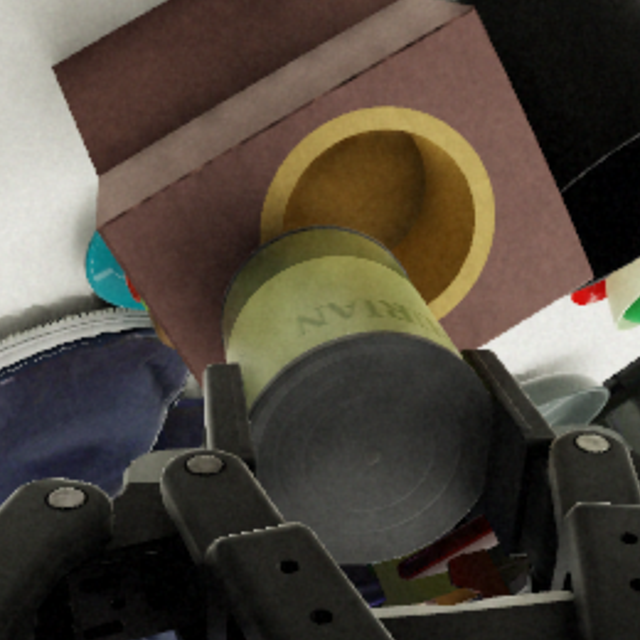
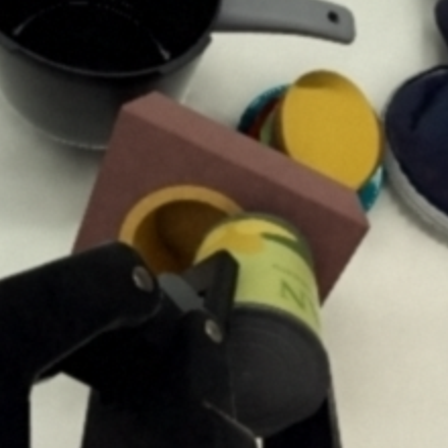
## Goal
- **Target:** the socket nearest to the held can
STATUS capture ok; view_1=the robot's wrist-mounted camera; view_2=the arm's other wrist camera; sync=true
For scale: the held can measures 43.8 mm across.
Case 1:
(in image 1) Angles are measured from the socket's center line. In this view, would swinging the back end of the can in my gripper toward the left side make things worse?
Yes
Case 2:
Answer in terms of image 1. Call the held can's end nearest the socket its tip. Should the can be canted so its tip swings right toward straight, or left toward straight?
Left
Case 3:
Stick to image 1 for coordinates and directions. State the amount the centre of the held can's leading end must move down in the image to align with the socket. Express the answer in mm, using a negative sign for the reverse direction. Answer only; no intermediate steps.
-19.1
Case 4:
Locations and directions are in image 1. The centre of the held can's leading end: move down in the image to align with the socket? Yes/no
No
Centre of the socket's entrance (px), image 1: (381,228)
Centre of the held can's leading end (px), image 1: (318,318)
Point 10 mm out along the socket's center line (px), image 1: (393,242)
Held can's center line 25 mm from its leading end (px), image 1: (336,366)
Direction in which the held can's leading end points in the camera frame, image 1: [-0.01, -0.33, 0.94]
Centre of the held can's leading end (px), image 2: (254,267)
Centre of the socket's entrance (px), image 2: (191,257)
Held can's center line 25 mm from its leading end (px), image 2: (251,304)
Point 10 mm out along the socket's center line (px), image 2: (186,268)
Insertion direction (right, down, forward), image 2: [0.05, -0.42, 0.91]
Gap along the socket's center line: 4.9 mm
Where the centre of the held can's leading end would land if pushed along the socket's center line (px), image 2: (254,262)
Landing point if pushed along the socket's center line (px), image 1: (313,310)
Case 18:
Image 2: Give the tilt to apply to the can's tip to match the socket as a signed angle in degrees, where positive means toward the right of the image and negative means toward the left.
+3°
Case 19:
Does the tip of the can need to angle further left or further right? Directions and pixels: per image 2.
Further right
